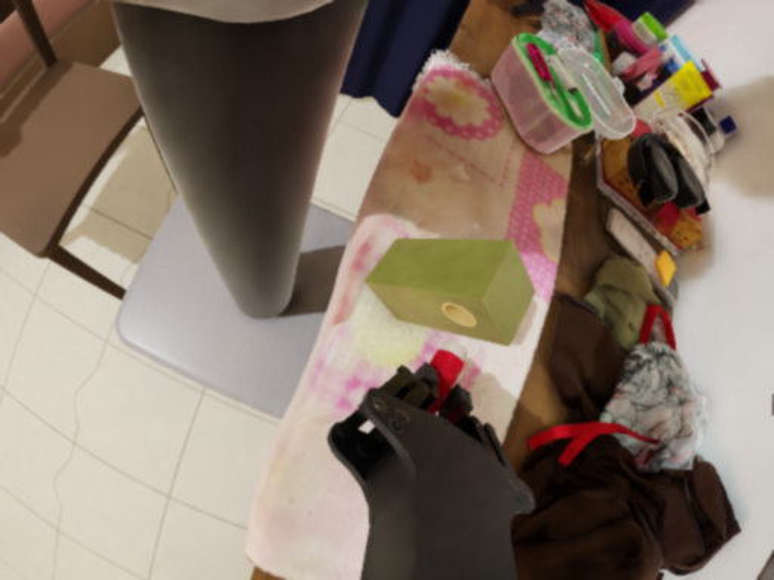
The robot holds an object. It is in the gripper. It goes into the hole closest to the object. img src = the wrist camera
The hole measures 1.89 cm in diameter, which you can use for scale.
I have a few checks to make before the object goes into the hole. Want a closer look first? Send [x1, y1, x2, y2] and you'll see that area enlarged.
[360, 260, 520, 420]
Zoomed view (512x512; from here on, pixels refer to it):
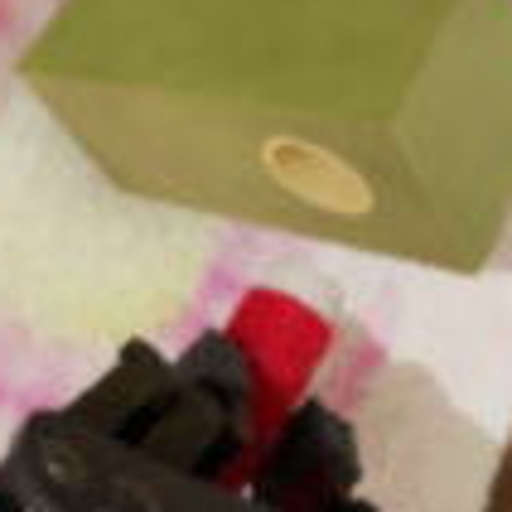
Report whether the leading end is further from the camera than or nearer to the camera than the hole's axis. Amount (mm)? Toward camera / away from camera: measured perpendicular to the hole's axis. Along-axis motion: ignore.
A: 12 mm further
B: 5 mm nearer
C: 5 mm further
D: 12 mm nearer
C
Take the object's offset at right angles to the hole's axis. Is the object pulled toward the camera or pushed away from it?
pushed
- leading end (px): [309, 279]
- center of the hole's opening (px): [317, 177]
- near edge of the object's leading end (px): [317, 268]
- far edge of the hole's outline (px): [307, 195]
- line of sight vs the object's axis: 70°
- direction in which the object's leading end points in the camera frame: [0.53, -0.76, 0.36]
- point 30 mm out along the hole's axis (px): [235, 312]
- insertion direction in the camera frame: [0.54, -0.76, 0.36]
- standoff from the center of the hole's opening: 16 mm
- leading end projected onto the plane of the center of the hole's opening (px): [350, 208]
